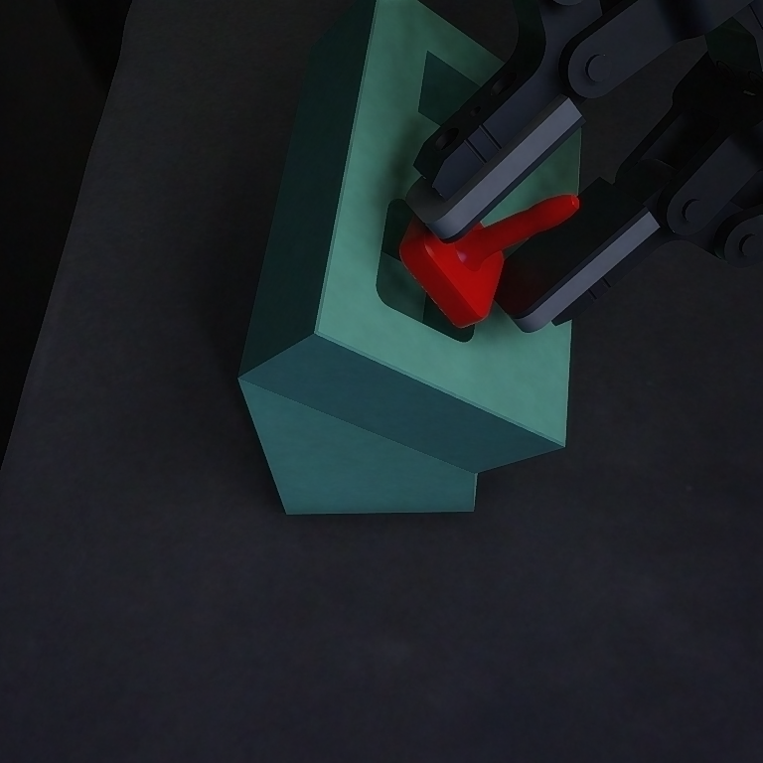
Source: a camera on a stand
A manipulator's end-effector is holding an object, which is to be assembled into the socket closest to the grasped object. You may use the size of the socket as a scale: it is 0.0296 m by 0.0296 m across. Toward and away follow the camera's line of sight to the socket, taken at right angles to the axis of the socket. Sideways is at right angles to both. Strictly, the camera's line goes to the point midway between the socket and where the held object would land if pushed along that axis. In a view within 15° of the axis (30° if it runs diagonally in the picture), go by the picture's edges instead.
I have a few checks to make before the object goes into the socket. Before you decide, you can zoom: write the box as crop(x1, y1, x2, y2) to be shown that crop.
crop(270, 80, 650, 460)
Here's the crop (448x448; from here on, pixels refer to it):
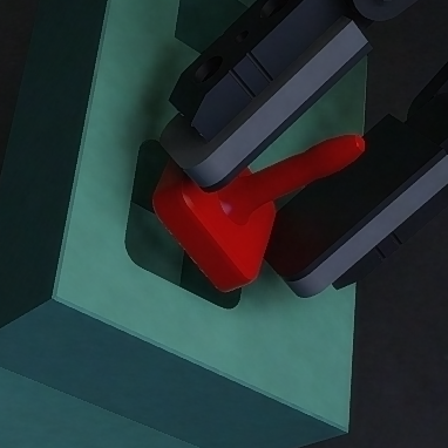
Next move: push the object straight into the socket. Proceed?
Not yet. Tilt the object's tail end 5 deg up in the image and 11 deg toward the camera, pivoting on its leading end. Twist it 19 deg counterclockwise, as seen from its tail end. Then slide it straight in.
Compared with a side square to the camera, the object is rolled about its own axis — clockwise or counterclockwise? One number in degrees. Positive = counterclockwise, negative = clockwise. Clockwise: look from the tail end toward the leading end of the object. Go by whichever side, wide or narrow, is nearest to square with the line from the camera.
+27
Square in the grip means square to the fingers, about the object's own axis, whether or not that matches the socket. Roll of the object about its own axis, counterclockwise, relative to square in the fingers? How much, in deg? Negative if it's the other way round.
-7
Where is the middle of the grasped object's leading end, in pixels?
[201, 214]
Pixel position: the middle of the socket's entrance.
[190, 224]
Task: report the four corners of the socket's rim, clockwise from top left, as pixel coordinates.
[141, 131], [251, 194], [238, 316], [121, 258]
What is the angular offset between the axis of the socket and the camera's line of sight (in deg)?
47 deg
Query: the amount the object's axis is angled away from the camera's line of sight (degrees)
58 deg
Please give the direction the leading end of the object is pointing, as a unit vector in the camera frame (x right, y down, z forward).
[-0.74, 0.27, 0.61]
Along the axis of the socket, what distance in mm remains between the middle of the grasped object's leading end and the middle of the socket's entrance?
4.4 mm
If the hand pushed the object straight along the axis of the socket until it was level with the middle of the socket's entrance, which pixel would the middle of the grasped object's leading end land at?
[187, 222]
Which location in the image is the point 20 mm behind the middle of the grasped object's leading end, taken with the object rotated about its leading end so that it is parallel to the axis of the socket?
[271, 174]
